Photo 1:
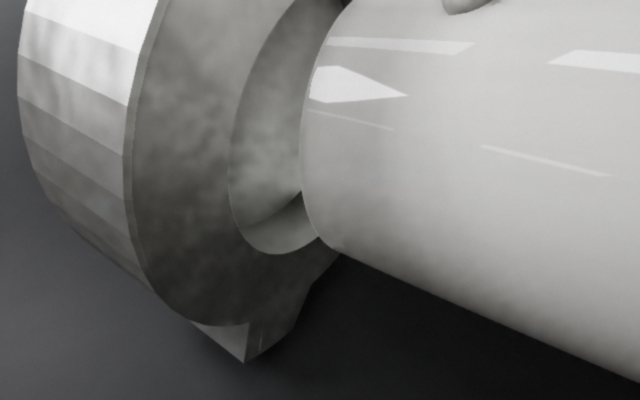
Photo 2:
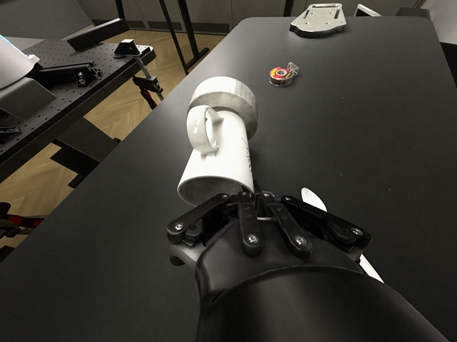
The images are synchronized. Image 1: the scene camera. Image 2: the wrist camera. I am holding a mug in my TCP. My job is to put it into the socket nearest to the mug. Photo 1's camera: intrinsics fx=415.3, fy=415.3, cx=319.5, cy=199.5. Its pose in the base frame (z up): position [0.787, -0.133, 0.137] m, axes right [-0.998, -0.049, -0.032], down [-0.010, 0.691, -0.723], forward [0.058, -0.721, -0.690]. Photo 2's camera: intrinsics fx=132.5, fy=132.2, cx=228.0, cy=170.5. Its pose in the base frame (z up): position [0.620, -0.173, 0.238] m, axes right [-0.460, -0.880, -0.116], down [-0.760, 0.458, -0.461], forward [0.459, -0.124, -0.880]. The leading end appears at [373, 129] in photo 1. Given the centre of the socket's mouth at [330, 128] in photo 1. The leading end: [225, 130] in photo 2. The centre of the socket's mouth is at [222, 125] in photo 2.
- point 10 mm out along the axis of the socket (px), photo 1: [361, 139]
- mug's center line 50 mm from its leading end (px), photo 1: [586, 160]
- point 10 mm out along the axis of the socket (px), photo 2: [221, 129]
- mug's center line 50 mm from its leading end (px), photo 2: [222, 150]
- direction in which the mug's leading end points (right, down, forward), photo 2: [0.07, -0.79, 0.61]
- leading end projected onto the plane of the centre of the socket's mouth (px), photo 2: [225, 125]
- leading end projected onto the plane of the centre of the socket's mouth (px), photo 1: [343, 118]
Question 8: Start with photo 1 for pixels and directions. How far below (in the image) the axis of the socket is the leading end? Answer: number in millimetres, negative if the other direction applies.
-4
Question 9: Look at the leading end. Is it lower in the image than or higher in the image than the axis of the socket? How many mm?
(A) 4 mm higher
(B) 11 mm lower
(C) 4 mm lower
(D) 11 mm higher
A
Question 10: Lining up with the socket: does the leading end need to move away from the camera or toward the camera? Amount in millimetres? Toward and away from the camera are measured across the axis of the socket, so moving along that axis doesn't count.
toward, 5 mm
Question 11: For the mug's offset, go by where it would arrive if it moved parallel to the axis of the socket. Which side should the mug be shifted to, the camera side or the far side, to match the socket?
The camera side, 5 mm.
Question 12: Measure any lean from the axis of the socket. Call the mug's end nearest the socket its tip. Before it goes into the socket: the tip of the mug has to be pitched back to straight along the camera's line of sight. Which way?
Toward the lens
